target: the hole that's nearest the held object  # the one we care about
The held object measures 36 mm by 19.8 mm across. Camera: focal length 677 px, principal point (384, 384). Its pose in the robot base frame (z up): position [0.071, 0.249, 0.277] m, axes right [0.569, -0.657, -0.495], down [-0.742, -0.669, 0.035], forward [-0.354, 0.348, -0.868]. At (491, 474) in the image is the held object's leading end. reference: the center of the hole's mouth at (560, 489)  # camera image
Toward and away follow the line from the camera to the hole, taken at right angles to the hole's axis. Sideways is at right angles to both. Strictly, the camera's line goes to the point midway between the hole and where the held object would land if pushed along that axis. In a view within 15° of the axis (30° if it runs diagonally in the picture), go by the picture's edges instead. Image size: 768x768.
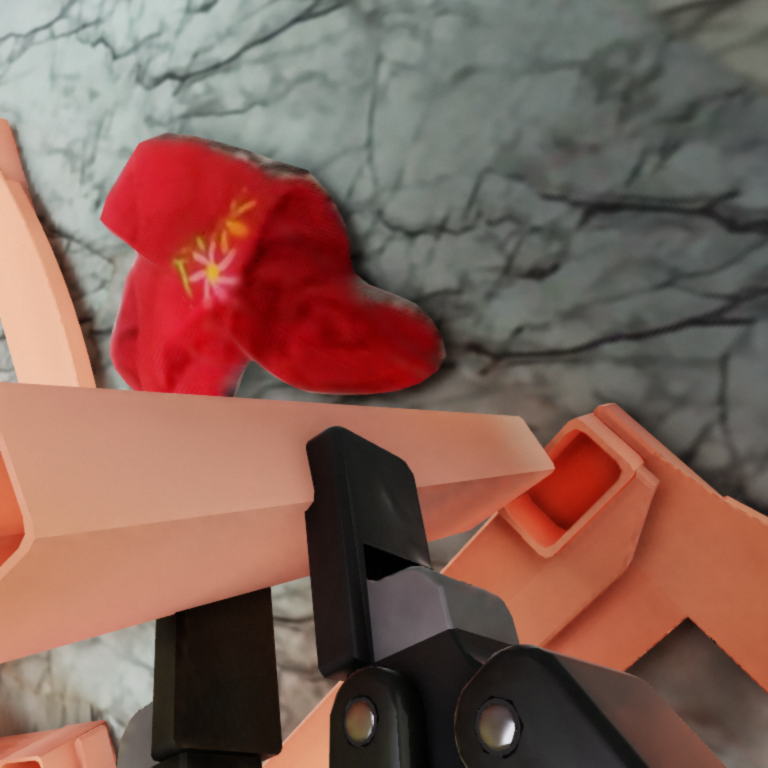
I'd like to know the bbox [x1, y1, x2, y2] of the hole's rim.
[504, 429, 621, 547]
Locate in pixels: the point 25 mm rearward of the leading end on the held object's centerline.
(456, 479)
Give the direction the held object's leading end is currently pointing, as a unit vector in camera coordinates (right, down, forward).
[0.53, 0.06, 0.85]
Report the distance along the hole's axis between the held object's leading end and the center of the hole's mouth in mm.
11 mm
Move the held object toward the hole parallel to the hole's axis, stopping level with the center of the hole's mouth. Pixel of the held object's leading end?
(504, 469)
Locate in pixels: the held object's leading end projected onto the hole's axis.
(550, 495)
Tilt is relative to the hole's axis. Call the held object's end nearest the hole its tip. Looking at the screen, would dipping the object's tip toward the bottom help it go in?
No
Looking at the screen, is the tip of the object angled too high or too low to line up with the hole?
Too low
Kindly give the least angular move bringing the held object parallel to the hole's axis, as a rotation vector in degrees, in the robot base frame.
[5, -3, 0]
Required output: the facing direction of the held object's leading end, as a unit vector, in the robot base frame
[-0.05, -0.09, -0.99]
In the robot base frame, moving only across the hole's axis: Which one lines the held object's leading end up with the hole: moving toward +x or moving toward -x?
+x
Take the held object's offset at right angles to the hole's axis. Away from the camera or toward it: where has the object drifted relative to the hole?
Away from it
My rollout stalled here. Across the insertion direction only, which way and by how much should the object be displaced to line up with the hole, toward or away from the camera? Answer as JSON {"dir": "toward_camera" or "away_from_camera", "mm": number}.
{"dir": "toward_camera", "mm": 13}
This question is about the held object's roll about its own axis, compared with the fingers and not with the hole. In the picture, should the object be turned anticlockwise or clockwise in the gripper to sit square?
clockwise
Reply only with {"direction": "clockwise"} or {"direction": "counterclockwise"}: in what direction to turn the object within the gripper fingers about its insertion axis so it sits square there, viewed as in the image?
{"direction": "clockwise"}
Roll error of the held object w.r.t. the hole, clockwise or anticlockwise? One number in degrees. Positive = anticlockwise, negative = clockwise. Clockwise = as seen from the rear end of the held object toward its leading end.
-11
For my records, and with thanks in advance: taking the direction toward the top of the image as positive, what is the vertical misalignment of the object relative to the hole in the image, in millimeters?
+13 mm
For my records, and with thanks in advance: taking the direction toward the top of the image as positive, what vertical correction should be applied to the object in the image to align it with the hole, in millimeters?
-13 mm
